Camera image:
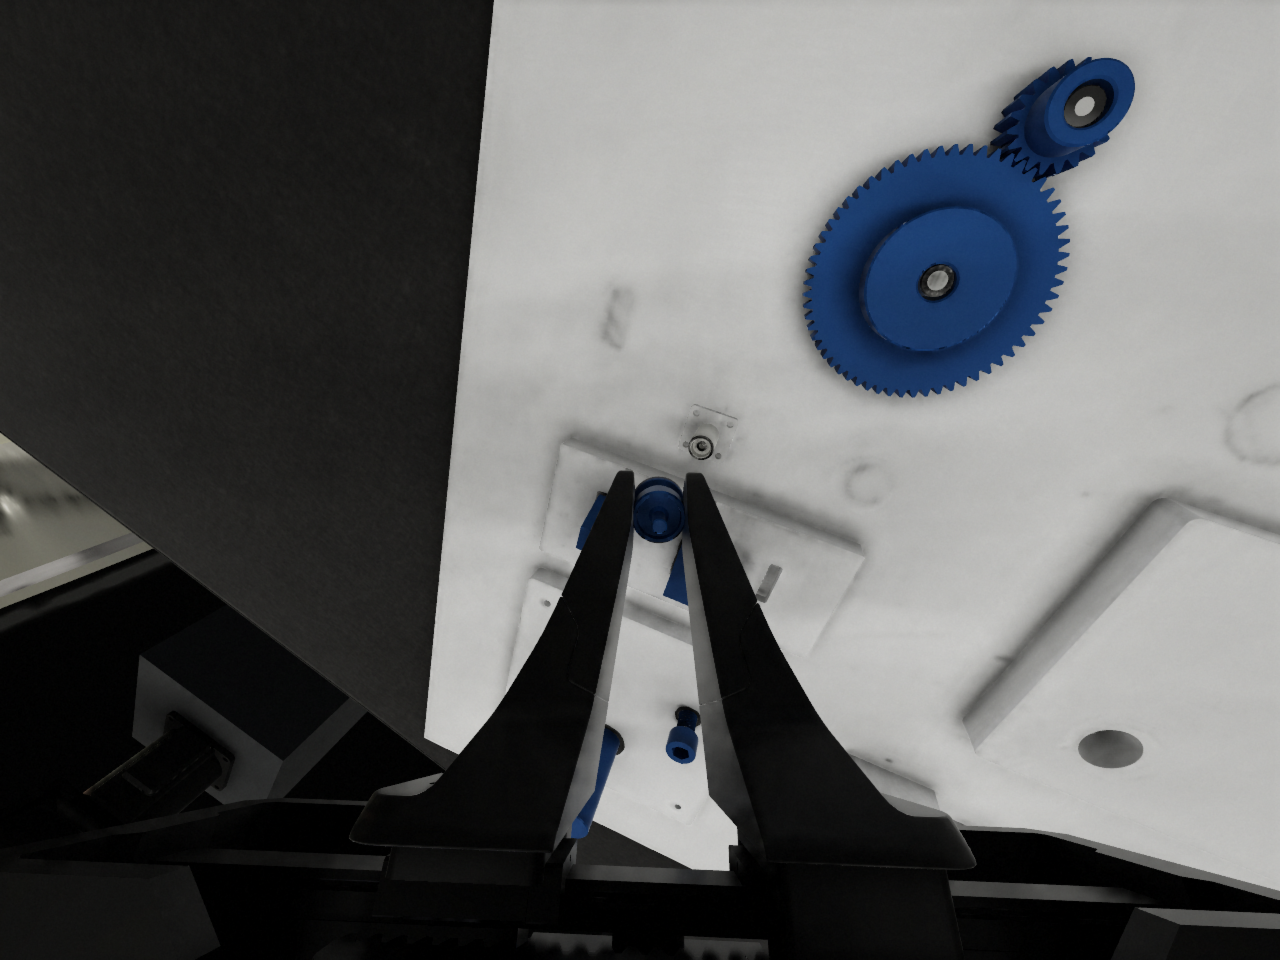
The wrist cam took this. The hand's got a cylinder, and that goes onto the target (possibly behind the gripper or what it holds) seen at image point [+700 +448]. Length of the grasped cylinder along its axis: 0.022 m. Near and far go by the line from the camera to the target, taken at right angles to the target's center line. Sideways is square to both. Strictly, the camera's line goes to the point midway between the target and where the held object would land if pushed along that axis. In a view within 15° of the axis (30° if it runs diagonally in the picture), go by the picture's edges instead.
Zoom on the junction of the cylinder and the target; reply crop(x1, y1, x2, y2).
crop(560, 400, 750, 590)
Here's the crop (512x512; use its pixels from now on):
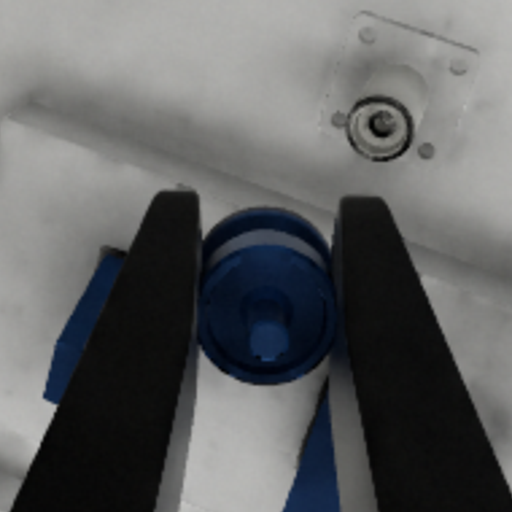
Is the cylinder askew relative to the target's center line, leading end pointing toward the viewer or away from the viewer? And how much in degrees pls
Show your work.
Leading end at (264, 274)
20 mm back along its center line: (267, 334)
If it were straight, that would be at (210, 369)
The difference has a component of 52.1 px toward the viewer
At about 9.86 px/mm, that's 52.1 / 9.86 = 5.3 mm
Its rear end leans asin(5.3 / 20) = 15° that way, so its leading end points away from the viewer
Final answer: away, 15 degrees
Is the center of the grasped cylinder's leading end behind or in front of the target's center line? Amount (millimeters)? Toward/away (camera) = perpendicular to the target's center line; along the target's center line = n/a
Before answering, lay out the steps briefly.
Leading end at (264, 274), target at (379, 130)
Gap along the axis ≈ 32.6 mm
Pushed straight on, it lands at (326, 167)
Its miss has a component of 57.5 px away from the viewer
Scale that way ≈ 7.63 px/mm
Offset = 57.5 / 7.63 = 7.5 mm
Final answer: behind, 7.5 mm
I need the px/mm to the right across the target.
8.3
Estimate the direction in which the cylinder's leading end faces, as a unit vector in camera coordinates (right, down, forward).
[0.03, -0.21, 0.98]
